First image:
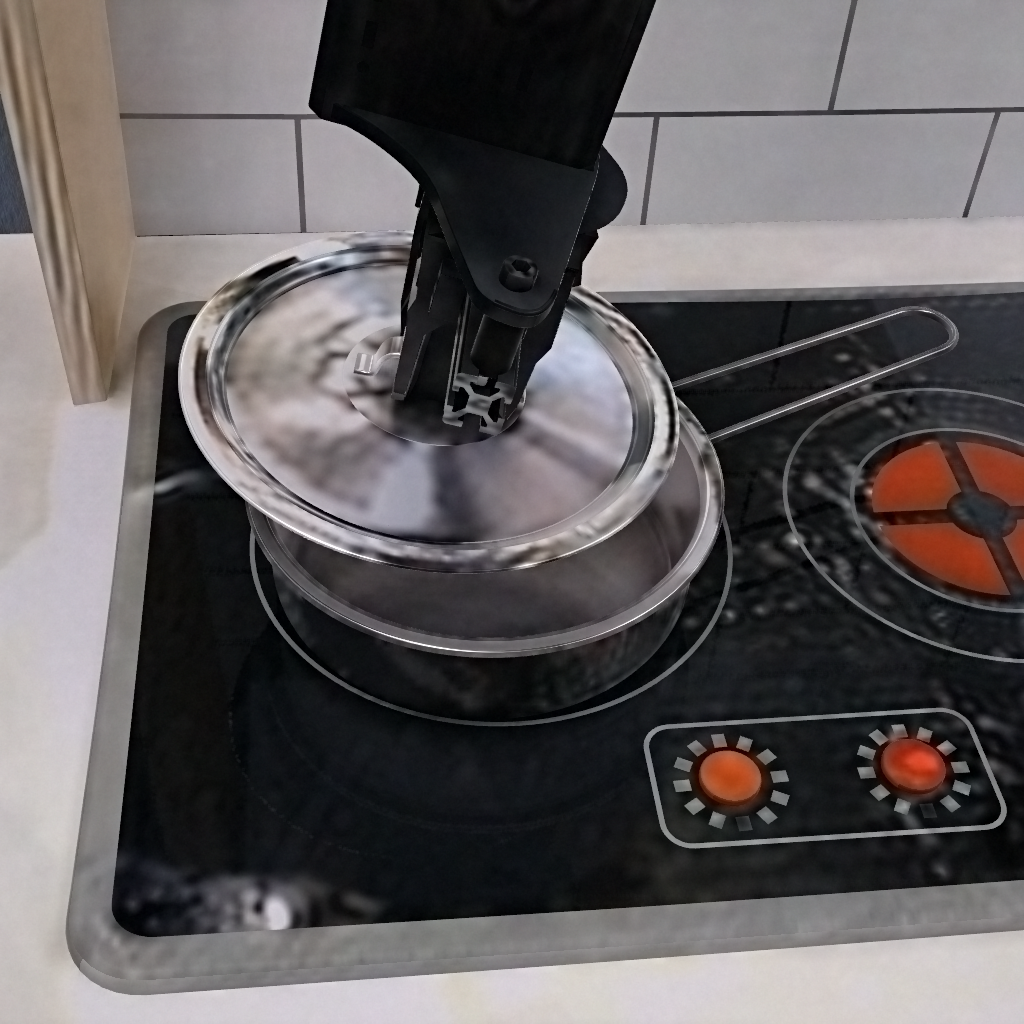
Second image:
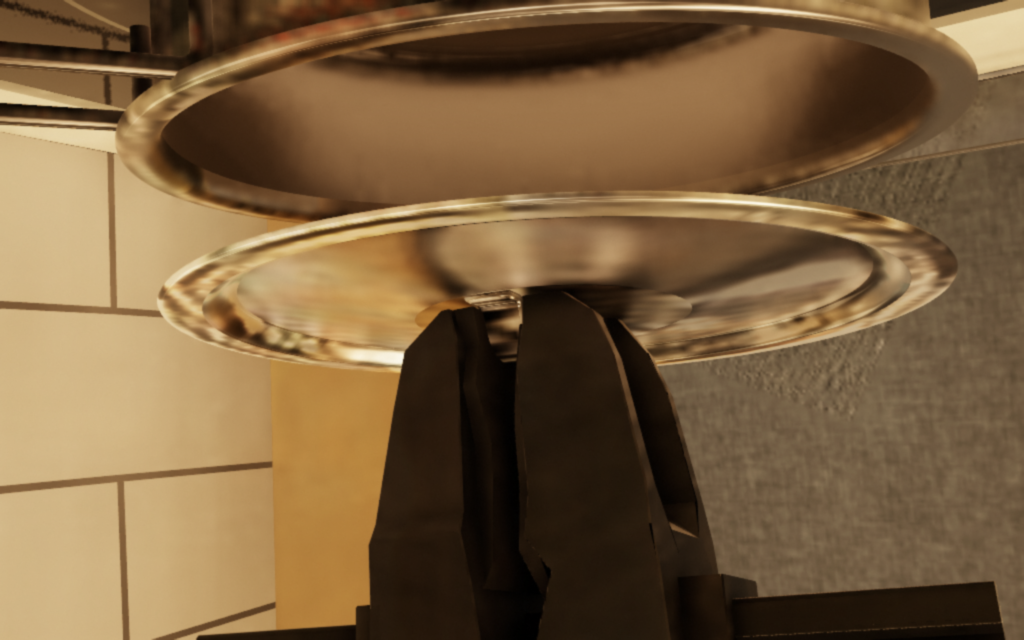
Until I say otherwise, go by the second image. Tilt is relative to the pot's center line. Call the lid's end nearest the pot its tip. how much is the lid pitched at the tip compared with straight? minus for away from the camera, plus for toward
-7°

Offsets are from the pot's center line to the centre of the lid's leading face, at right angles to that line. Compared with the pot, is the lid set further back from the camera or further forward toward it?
Further back

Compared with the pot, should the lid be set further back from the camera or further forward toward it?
Further forward
